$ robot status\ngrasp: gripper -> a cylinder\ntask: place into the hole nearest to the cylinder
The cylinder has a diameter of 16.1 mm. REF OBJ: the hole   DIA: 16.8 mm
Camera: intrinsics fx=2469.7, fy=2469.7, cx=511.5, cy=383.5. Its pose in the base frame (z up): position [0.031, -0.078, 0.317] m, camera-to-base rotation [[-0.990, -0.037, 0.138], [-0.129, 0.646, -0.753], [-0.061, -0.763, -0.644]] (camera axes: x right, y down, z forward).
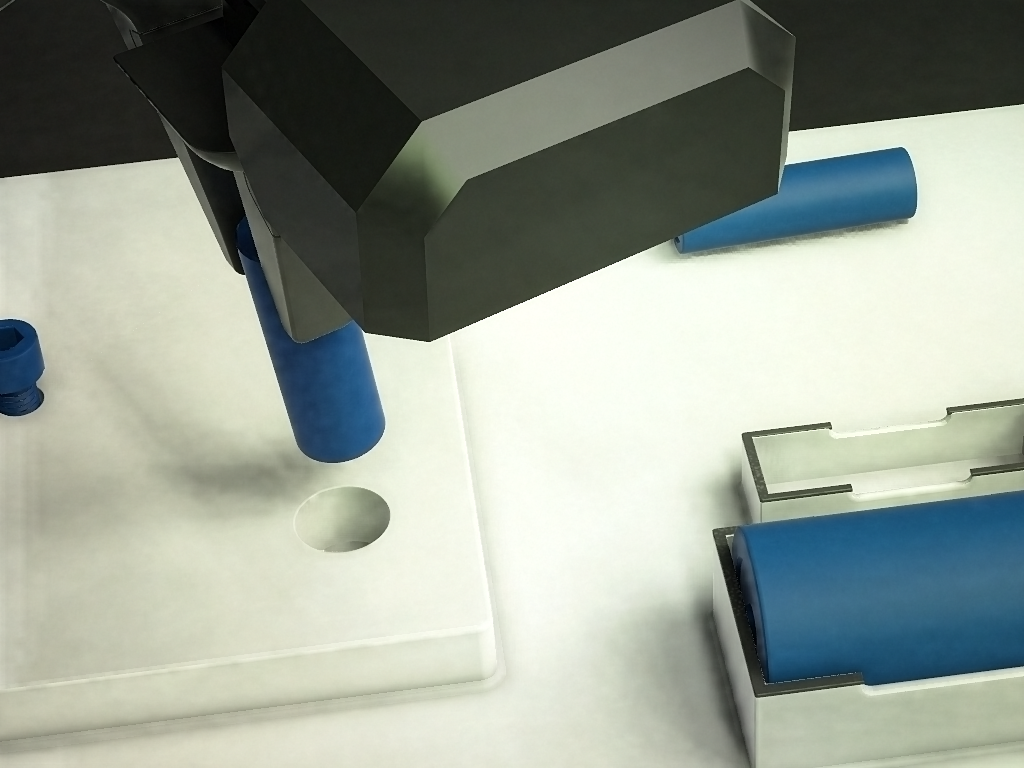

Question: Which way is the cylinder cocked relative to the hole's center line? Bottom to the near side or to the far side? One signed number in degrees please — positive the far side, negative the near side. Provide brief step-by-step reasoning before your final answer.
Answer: If it were straight, the cylinder would be seen about 49° from end-on
It's seen about 44° from end-on
Its back end leans 49 - 44 = 5° to the near side, so its bottom points to the far side
So: 5

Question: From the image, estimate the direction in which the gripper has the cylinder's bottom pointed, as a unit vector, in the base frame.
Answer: [-0.06, -0.12, -0.99]

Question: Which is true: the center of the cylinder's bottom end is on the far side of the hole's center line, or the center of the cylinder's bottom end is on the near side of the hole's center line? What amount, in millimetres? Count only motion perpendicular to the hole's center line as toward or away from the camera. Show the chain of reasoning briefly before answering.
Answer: Bottom at (340, 430), hole at (342, 518)
Gap along the axis ≈ 13.7 mm
Pushed straight in, it lands at (348, 487)
Its miss has a component of 29.4 px to the far side
Scale that way ≈ 3.8 px/mm
Offset = 29.4 / 3.8 = 7.7 mm
So: 7.7 mm to the far side

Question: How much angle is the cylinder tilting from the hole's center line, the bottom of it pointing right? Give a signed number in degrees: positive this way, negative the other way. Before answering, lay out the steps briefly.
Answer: Bottom at (340, 430)
20 mm back along its center line: (318, 351)
If it were straight, that would be at (328, 342)
The difference has a component of 11.0 px left
At about 5.9 px/mm, that's 11.0 / 5.9 = 1.9 mm
Its back end leans asin(1.9 / 20) = 5° that way, so its bottom points right
So: 5

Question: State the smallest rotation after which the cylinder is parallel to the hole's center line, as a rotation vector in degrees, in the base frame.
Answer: [7, -4, 0]

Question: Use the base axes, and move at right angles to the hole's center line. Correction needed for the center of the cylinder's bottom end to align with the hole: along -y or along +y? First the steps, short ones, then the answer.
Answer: Move right ≈ -1.9 mm, along [-0.96, -0.27, 0.00]
Move to the far side ≈ -7.7 mm, along [0.27, -0.96, 0.00]
y: -1.9 × -0.27 + -7.7 × -0.96 = 7.9 mm
So: +y

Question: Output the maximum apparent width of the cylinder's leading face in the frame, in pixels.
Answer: 92

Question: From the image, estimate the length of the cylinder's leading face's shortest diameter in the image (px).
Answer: 66

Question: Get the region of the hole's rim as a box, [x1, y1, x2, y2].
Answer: [295, 486, 389, 551]

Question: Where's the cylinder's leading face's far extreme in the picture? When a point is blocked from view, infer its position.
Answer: (335, 397)

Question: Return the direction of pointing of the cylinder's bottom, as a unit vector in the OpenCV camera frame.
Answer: [0.14, 0.68, 0.72]

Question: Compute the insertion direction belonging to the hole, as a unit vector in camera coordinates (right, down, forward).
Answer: [0.06, 0.76, 0.64]
